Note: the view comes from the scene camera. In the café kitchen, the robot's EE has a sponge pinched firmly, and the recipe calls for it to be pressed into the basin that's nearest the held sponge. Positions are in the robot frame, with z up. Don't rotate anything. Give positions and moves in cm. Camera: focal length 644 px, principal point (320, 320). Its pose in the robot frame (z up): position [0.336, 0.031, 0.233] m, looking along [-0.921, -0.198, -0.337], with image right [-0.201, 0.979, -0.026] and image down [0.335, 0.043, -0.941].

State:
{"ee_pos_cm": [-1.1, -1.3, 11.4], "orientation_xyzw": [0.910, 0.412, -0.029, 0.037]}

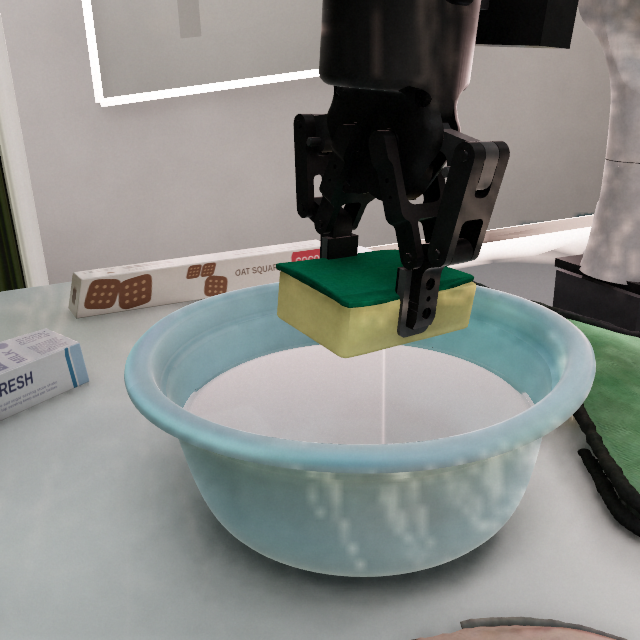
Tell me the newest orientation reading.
[0.910, 0.412, -0.029, 0.037]
